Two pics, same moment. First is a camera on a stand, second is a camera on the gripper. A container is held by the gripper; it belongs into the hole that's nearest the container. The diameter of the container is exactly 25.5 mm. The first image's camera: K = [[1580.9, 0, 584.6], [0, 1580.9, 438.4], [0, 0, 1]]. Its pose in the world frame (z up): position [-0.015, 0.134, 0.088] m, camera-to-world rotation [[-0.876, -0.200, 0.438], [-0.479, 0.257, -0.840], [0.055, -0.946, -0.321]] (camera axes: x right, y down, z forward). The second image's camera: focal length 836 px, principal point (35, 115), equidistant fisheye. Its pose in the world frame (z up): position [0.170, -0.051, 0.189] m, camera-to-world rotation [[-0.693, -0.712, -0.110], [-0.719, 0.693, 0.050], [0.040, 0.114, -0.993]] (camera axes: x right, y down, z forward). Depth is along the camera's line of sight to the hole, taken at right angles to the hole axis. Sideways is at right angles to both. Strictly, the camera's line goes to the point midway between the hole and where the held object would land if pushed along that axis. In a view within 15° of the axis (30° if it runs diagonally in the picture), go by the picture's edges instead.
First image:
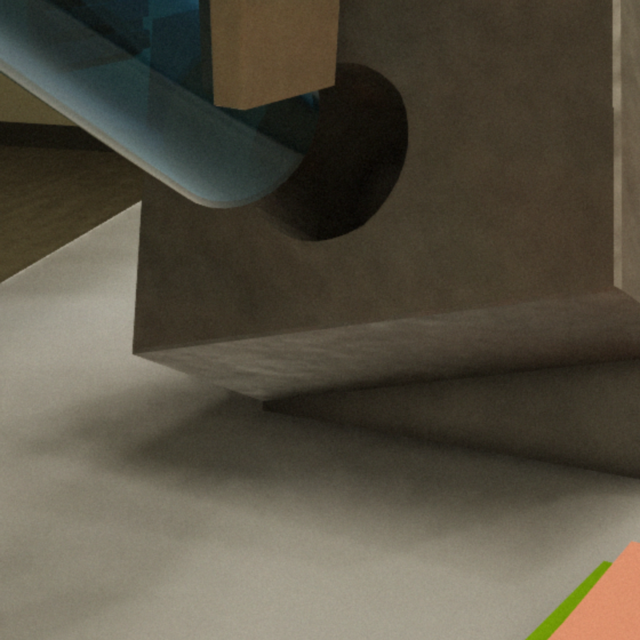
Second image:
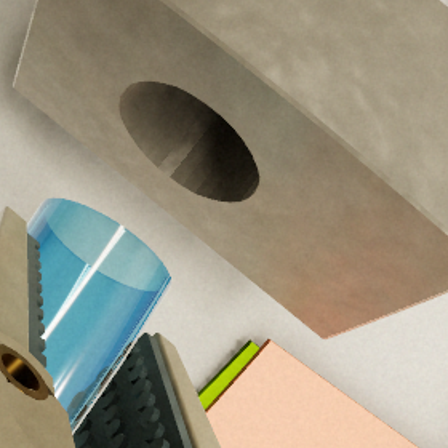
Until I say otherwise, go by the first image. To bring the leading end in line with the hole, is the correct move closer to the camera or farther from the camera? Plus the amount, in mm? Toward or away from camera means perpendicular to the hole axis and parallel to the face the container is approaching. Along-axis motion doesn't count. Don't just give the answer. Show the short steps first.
The first image: leading end at (236, 120), hole at (326, 151)
The second image: leading end at (104, 248), hole at (186, 144)
Let g be the gap along the axis, d the offset away from the first image's camera, and s the offset downward in the first image
s ≈ 3.1 mm
In the first image it looks 12.5 mm out along the axis: 0.64 g + 0.77 d - 0.01 s = 12.5
In the second image it looks 21.7 mm out along the axis: 0.88 g - 0.28 d + 0.39 s = 21.7
Solving: g = 22.5 mm, d = -2.4 mm
Final answer: farther, 2.4 mm
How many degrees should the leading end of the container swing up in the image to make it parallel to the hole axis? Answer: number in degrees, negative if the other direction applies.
+3
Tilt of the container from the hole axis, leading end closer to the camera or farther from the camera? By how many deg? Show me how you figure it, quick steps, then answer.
Leading end at (236, 120)
30 mm back along its center line: (106, 23)
If it were straight, that would be at (88, 29)
The difference has a component of 11.8 px closer to the camera
At about 5.94 px/mm, that's 11.8 / 5.94 = 2.0 mm
Its back end leans asin(2.0 / 30) = 4° that way, so its leading end points farther from the camera
Final answer: farther, 4 degrees
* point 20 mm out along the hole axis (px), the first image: (248, 101)
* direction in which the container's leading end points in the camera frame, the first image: [0.32, 0.20, 0.92]
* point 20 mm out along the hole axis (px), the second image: (118, 229)
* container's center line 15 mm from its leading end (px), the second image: (54, 321)
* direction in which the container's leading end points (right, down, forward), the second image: [0.56, -0.72, 0.41]
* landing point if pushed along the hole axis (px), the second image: (180, 153)
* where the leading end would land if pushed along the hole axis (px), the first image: (326, 175)
